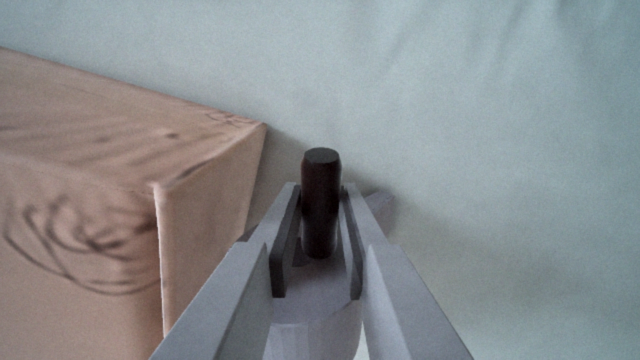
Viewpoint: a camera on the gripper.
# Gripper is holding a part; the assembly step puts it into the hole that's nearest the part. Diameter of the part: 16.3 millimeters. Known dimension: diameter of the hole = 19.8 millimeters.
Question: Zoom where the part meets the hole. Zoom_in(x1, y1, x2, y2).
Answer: zoom_in(240, 120, 420, 300)
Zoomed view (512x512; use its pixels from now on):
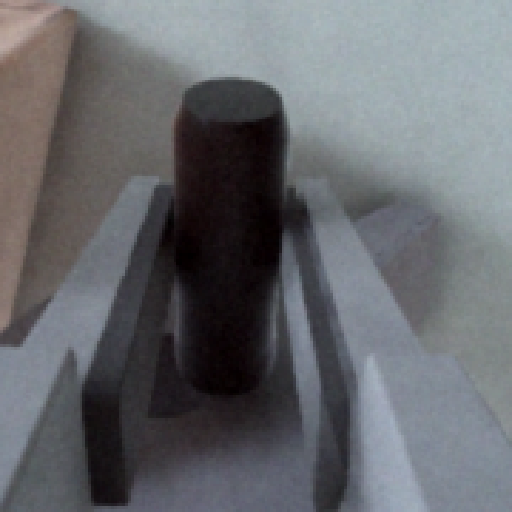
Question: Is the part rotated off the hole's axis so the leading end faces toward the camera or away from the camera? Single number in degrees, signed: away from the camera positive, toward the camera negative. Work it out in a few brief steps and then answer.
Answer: Leading end at [224, 353]
30 mm back along its center line: [229, 210]
If it were straight, that would be at [225, 189]
The difference has a component of 18.2 px toward the camera
At about 3.09 px/mm, that's 18.2 / 3.09 = 5.9 mm
Its back end leans asin(5.9 / 30) = 11° that way, so its leading end points away from the camera
Answer: 11
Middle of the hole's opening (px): [164, 371]
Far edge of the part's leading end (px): [222, 315]
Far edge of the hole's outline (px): [166, 333]
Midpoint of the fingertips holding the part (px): [228, 219]
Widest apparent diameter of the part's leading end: 99 px
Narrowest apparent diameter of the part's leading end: 82 px
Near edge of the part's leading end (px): [228, 397]
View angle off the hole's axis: 48 degrees
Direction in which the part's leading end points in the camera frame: [-0.02, 0.83, 0.56]
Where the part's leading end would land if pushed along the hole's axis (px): [224, 371]
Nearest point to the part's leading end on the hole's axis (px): [163, 353]
